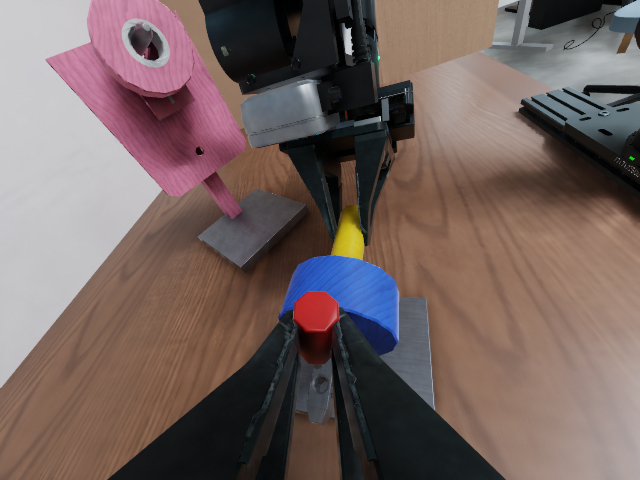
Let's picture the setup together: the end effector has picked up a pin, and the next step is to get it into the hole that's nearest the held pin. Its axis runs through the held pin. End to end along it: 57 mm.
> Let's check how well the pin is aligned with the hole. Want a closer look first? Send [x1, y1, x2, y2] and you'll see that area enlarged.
[260, 340, 360, 440]
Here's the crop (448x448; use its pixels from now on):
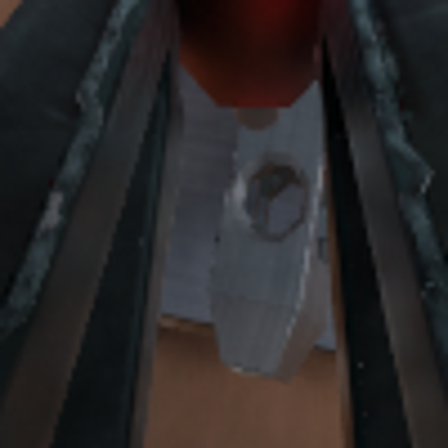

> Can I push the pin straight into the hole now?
No. Tilt the pin's tail end 17 degrees to the left, pivoting on its leading end. Move the pin 2 mm to the left and 5 mm toward the bottom of the picture. Then push it straight in.
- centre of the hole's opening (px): [271, 195]
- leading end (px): [258, 120]
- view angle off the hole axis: 22 degrees
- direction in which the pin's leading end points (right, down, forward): [0.00, 0.69, 0.72]
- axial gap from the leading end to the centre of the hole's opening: 11 mm
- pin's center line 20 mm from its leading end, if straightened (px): [196, 54]
